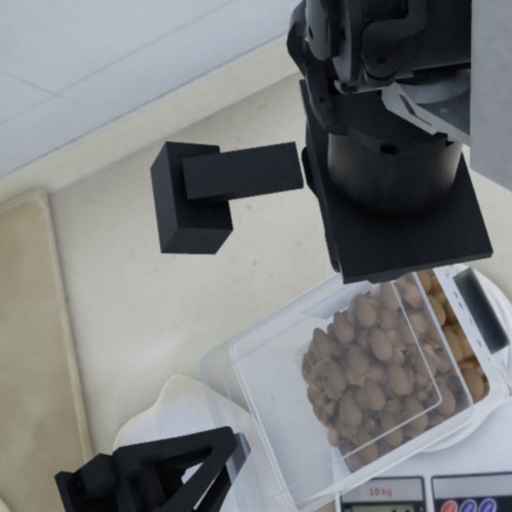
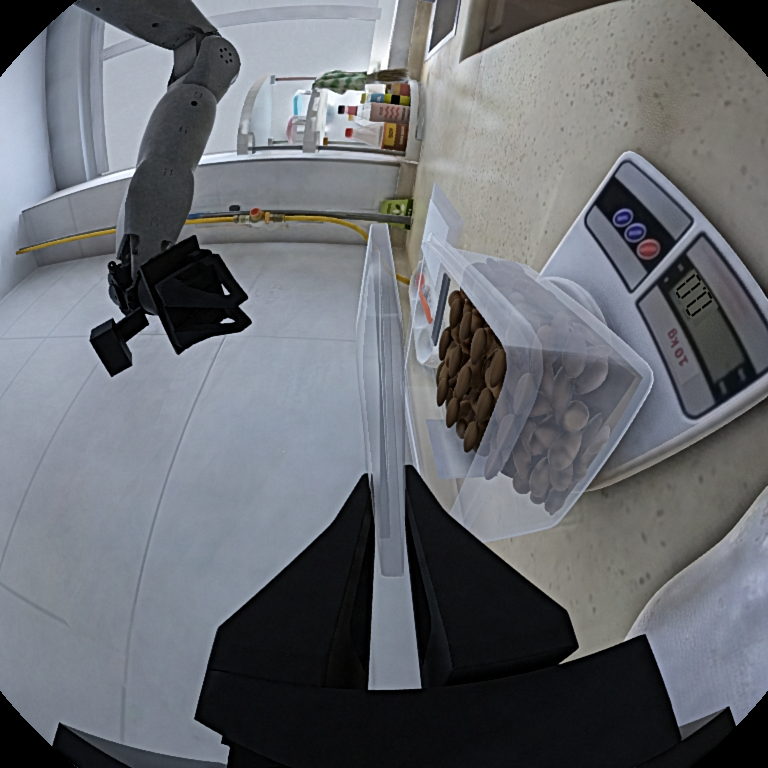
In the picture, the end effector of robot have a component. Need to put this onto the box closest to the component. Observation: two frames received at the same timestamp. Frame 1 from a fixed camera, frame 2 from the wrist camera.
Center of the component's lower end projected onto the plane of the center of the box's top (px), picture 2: (435, 375)
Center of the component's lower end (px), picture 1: (331, 386)
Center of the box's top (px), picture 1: (355, 368)
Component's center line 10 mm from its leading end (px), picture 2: (375, 373)
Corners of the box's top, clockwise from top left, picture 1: (228, 345), (415, 228), (498, 394), (293, 510)
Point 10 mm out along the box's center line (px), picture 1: (348, 367)

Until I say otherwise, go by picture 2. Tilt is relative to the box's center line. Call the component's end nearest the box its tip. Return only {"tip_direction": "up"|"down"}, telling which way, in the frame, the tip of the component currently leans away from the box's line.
{"tip_direction": "up"}

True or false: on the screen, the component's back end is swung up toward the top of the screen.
False
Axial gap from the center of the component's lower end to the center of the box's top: 21.1 mm
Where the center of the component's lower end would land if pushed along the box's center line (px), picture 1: (345, 387)
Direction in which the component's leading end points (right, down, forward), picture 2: [1.00, -0.04, -0.01]
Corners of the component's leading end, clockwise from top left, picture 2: (386, 220), (404, 335), (403, 583), (392, 381)

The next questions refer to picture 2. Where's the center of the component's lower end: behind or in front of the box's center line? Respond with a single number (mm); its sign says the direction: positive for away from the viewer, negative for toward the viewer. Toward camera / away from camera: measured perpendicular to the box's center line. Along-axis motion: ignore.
-14.0
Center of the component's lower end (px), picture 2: (395, 372)

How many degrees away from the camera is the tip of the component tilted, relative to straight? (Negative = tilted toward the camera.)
-7°
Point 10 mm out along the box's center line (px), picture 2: (411, 373)
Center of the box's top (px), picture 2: (429, 375)

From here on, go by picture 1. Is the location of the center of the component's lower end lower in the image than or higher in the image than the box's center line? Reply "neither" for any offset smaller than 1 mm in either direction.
Lower

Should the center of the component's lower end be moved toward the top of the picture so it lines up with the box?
Yes
